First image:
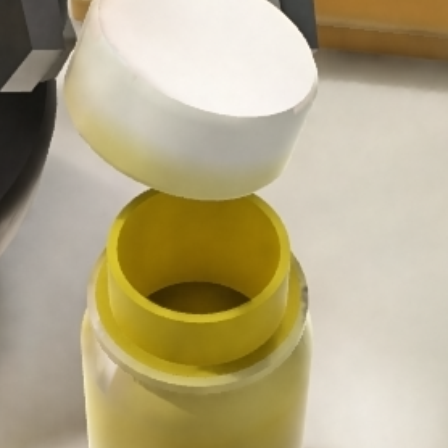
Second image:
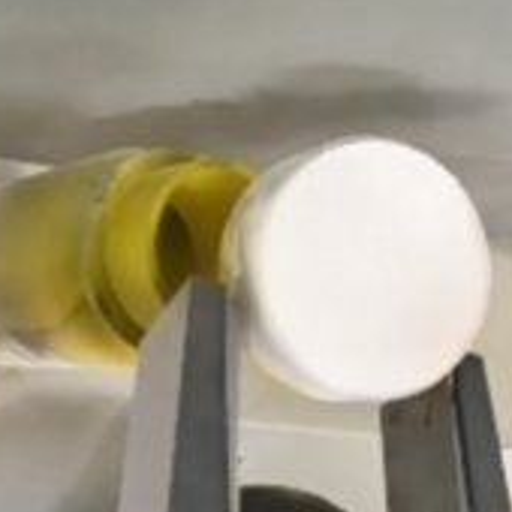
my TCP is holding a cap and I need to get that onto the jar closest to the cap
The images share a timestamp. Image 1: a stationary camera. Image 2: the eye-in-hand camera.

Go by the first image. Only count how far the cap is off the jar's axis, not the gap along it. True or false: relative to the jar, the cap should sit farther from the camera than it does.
False

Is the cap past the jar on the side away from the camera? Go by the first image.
Yes

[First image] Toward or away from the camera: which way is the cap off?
Away from the camera

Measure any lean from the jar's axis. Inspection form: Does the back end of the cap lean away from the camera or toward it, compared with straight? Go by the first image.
The back end leans 9° away from the camera.

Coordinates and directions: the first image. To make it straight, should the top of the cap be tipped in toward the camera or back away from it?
It should be tipped 9 degrees in toward the camera.

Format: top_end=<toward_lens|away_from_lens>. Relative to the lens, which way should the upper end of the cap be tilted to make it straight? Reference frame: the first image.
top_end=toward_lens

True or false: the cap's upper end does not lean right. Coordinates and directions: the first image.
false

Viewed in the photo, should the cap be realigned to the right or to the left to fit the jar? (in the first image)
Right

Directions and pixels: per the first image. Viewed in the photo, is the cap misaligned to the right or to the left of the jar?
Left

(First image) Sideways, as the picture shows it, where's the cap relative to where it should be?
Too far left
